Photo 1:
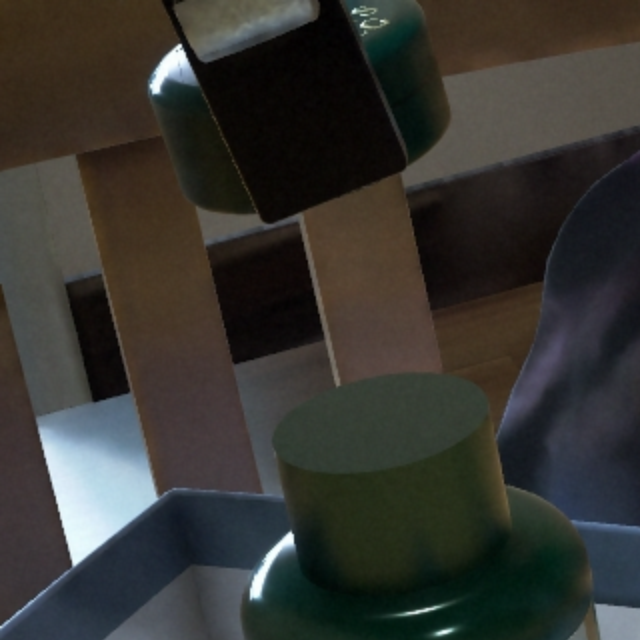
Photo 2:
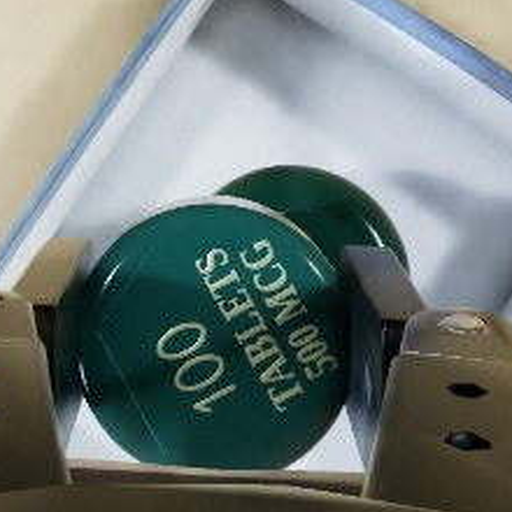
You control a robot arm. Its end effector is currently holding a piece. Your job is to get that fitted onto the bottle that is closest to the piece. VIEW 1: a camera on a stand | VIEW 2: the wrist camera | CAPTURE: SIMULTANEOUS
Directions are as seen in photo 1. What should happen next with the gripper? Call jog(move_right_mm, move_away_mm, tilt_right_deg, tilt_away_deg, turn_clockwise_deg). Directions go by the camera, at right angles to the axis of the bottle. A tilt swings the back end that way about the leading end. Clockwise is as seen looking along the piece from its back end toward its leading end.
jog(1.1, -17.1, 5, -1, 0)
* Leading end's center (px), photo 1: x=317, y=154
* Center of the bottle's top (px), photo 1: x=380, y=421
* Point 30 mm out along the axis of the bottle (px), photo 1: x=340, y=227
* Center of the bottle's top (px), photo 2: x=303, y=292
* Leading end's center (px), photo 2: x=213, y=320
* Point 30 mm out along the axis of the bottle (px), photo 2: x=321, y=310
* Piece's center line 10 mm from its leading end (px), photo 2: x=213, y=335
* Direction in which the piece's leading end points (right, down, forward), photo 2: [0.10, -0.02, 0.99]
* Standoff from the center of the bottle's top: 34.7 mm
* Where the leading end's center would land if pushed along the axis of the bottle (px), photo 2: x=213, y=298
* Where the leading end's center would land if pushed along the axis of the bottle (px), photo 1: x=363, y=374
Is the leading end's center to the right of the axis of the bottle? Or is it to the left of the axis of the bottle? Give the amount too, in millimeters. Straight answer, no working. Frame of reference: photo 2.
17.1 mm left
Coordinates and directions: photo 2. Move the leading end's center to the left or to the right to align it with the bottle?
Right
